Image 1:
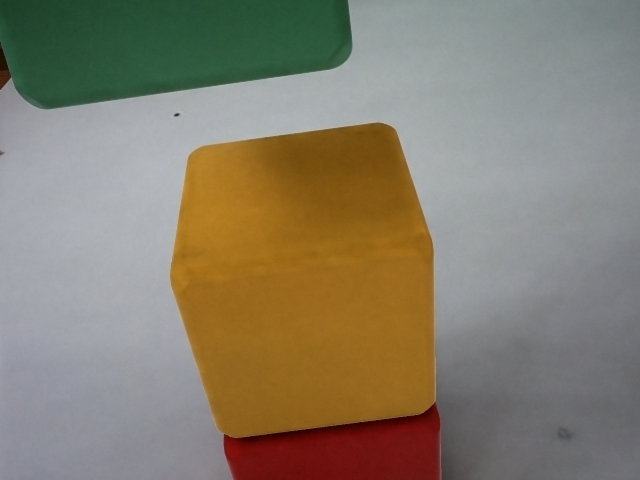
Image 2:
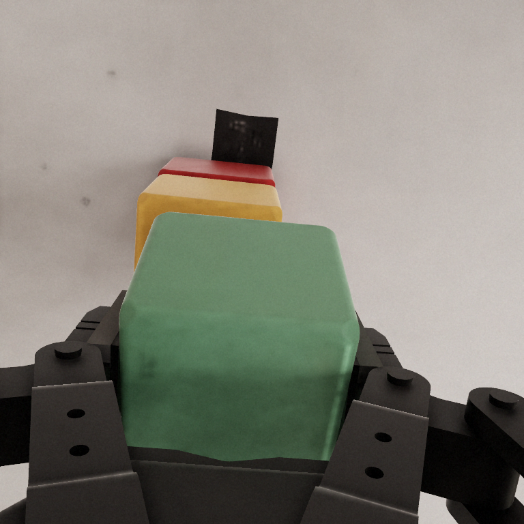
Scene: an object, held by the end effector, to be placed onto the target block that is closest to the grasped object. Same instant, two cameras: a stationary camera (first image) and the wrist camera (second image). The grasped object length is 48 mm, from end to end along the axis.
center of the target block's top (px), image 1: (294, 186)
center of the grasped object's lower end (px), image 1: (203, 61)
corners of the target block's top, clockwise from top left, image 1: (188, 143), (392, 116), (433, 241), (166, 276)
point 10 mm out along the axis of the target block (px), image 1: (287, 142)
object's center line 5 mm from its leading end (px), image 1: (197, 31)
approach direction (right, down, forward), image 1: [0.11, 0.79, 0.61]
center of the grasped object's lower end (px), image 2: (239, 292)
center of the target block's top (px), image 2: (204, 271)
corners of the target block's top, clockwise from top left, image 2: (137, 194), (282, 209), (266, 342), (130, 329)
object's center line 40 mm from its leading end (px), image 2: (233, 387)
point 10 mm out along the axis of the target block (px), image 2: (202, 280)
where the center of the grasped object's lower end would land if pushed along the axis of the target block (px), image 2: (240, 261)
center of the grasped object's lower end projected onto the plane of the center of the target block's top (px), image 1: (236, 206)
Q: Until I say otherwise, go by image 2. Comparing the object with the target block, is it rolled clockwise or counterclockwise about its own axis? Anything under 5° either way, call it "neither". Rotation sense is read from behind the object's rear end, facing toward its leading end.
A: neither
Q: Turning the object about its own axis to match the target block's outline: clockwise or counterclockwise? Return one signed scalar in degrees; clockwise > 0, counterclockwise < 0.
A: 1
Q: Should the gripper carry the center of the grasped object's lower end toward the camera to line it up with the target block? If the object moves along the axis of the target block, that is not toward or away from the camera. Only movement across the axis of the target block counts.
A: no
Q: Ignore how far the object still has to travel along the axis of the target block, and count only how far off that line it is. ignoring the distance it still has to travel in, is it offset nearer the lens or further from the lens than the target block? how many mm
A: nearer the lens, 5 mm
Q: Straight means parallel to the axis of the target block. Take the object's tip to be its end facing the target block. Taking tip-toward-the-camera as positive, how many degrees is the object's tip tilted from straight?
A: 12 degrees
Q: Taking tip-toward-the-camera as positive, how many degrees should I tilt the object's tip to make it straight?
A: -12 degrees
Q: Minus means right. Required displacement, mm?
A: 12 mm
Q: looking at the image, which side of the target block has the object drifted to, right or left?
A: right
